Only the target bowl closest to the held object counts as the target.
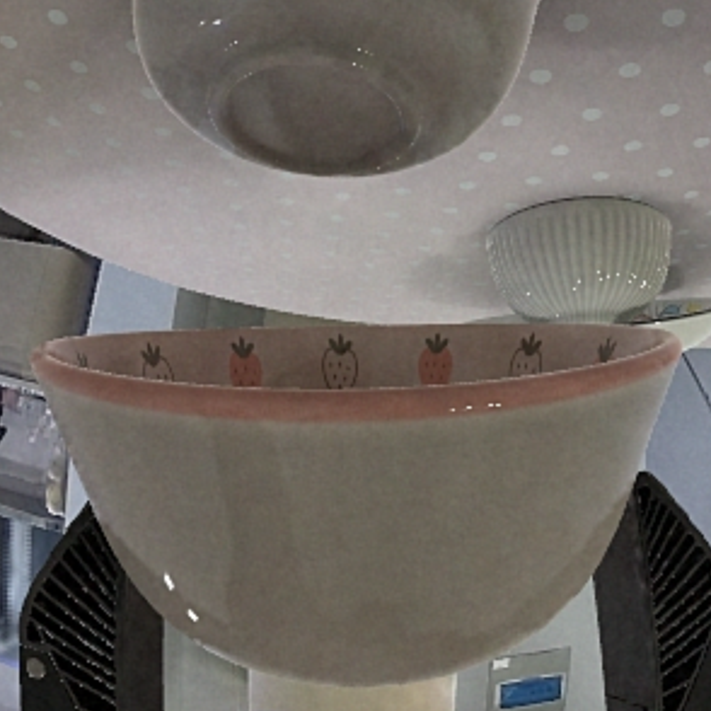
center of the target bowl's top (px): [311, 125]
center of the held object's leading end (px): [355, 339]
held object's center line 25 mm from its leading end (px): [359, 456]
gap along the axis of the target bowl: 48.1 mm
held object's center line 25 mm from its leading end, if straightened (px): [348, 461]
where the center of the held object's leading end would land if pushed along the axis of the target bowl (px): [371, 139]
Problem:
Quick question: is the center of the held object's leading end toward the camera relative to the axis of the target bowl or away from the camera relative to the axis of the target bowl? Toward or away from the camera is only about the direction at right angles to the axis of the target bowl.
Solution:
away
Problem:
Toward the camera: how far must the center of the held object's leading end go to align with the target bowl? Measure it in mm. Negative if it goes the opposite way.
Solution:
3.0
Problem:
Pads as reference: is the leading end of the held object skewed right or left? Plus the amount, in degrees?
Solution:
2° left
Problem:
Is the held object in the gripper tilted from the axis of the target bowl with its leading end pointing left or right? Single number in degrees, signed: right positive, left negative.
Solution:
-6
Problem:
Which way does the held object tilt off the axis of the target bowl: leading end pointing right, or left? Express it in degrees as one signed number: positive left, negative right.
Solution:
6
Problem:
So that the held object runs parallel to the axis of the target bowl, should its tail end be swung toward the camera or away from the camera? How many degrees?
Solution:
15° toward
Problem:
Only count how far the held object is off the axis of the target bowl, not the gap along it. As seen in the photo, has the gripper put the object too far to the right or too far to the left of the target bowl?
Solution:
It has put it too far to the right.
